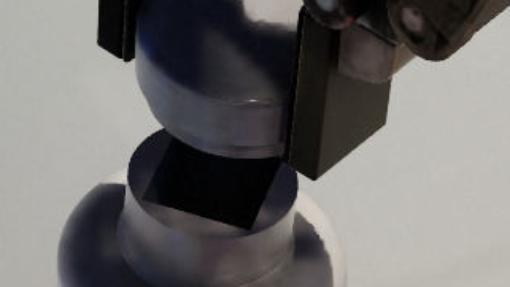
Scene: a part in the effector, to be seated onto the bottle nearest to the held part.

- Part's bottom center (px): [243, 87]
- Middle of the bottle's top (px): [213, 178]
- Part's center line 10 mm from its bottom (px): [246, 48]
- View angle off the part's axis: 46 deg
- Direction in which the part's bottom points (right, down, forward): [-0.08, 0.68, 0.72]
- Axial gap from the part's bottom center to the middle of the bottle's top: 17.8 mm
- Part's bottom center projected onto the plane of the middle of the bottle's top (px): [234, 157]

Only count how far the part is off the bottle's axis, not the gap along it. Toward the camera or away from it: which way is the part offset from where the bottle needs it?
Away

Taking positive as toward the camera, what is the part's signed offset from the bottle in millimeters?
-6.2 mm
